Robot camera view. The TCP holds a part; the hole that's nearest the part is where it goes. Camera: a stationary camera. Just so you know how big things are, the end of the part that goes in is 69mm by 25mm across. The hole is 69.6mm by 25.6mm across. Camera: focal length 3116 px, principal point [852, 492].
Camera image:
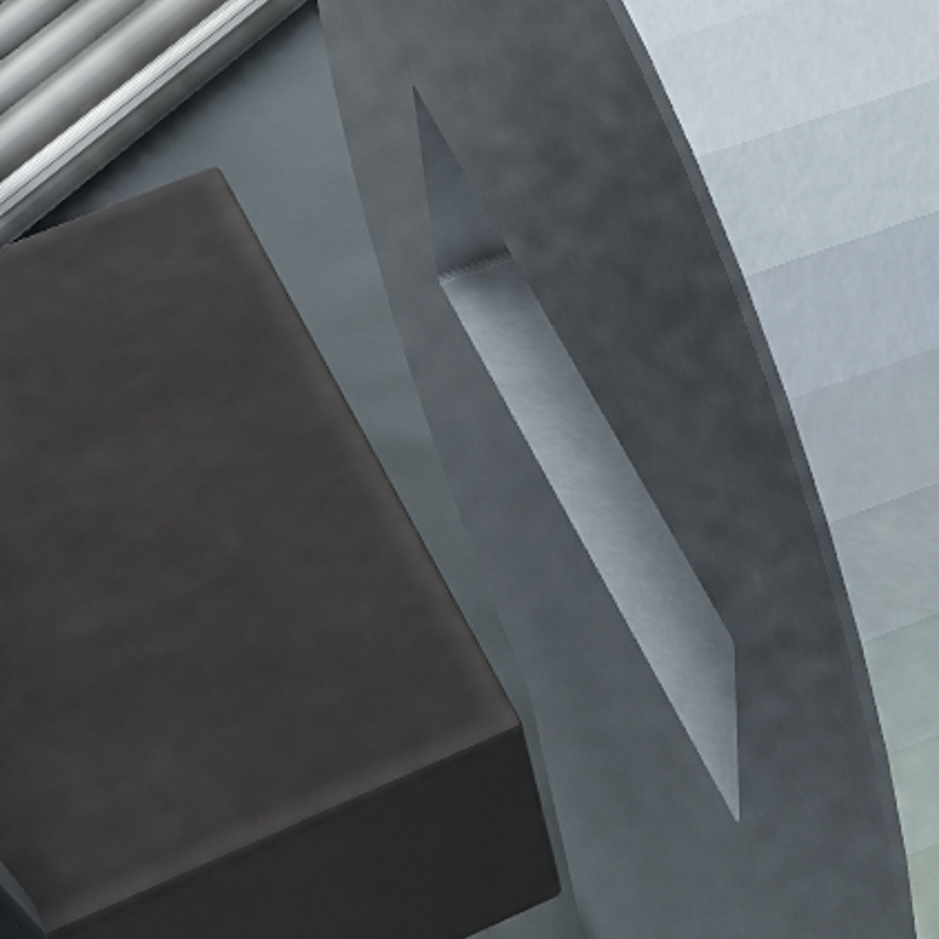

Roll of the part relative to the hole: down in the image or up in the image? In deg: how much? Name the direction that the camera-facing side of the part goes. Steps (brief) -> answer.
Across its leading end, its midline runs from [246, 257] to [546, 813]
Matched to the hole, that would run from [245, 253] to [547, 816]
So it's rolled about 1° up in the image
=> up, 1 deg
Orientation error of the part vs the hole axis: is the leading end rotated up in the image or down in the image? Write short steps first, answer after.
Leading end at [385, 514]
30 mm back along its center line: [49, 654]
If it were straight, that would be at [42, 635]
The difference has a component of 21.1 px down in the image
At about 12.11 px/mm, that's 21.1 / 12.11 = 1.7 mm
Its rear end leans asin(1.7 / 30) = 3° that way, so its leading end points up in the image
=> up
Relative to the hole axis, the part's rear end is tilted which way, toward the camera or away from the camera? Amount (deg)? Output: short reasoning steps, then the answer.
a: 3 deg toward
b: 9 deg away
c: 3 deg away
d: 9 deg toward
If it were straight, the part would be seen about 81° from end-on
It's seen about 84° from end-on
Its rear end leans 84 - 81 = 3° away from the camera, so its leading end points toward the camera
=> c
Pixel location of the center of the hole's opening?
[569, 440]
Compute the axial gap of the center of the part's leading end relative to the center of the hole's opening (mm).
17.1 mm
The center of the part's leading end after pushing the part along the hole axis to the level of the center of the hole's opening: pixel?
[571, 448]
